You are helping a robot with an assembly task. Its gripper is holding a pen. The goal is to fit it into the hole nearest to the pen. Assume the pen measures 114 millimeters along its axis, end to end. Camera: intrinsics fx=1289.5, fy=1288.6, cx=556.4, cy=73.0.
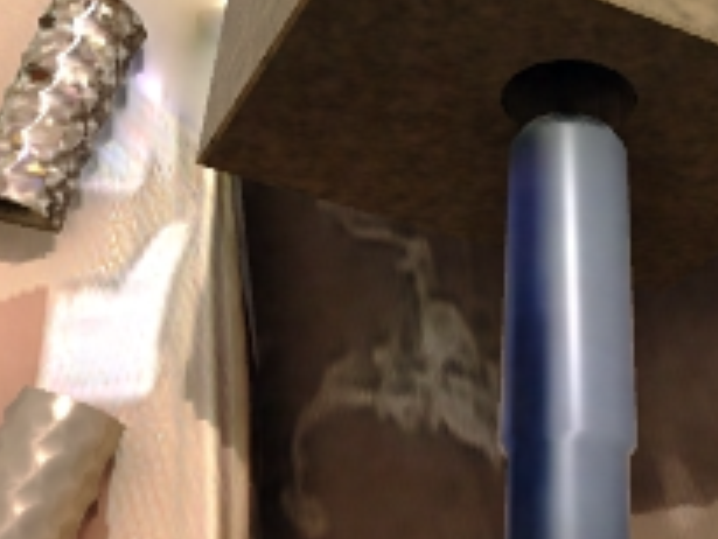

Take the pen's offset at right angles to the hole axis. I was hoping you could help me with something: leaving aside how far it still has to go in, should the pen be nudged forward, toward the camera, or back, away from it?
forward
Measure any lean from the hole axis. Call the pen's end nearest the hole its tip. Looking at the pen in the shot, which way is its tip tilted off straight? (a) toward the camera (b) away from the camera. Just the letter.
a
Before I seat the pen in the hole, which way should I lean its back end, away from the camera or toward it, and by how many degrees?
Toward the camera, by 6 degrees.
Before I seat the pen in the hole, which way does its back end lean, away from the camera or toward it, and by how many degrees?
Away from the camera, by 6 degrees.
